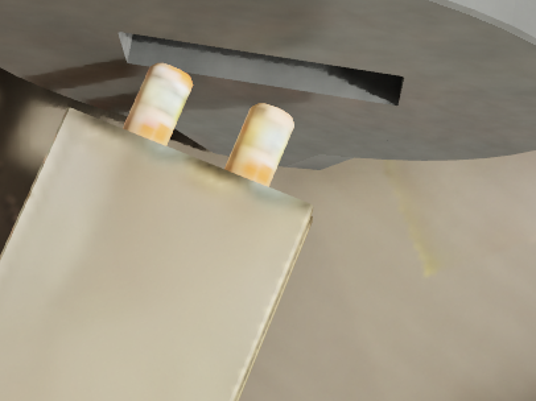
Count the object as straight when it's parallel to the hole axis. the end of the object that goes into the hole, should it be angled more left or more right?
left

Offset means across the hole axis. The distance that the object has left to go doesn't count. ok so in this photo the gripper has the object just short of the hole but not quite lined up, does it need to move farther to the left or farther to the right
farther to the right
